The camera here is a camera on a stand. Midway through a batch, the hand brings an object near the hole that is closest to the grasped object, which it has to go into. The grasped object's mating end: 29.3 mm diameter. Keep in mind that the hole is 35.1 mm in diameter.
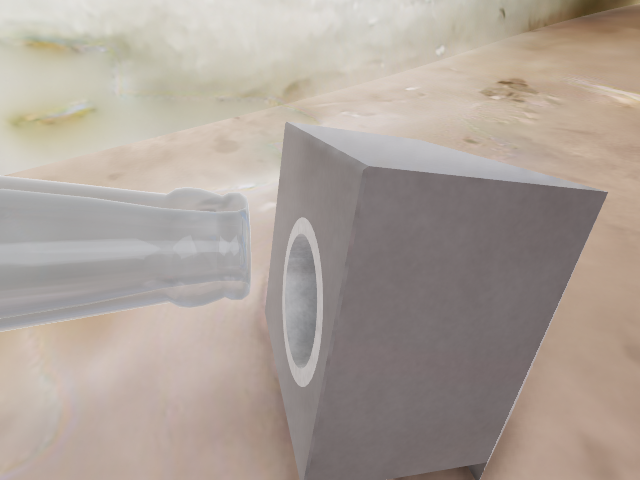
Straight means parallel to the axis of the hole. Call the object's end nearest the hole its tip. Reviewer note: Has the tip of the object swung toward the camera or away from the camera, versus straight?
The tip has swung 3° toward the camera.
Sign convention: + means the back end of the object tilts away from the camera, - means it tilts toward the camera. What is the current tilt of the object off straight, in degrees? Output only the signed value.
+3
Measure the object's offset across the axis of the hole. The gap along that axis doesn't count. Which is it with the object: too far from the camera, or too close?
Too close to the camera, 2.0 mm.
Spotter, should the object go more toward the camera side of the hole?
No
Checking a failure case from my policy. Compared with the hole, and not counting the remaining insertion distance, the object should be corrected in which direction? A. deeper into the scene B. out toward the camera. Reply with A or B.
A
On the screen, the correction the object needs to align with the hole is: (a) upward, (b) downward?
(b) downward
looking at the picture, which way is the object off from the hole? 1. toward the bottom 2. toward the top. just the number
2
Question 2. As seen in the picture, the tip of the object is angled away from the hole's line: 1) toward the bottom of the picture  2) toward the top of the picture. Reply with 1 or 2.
2
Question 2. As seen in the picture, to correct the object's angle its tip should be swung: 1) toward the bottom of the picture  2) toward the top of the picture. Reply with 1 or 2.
1
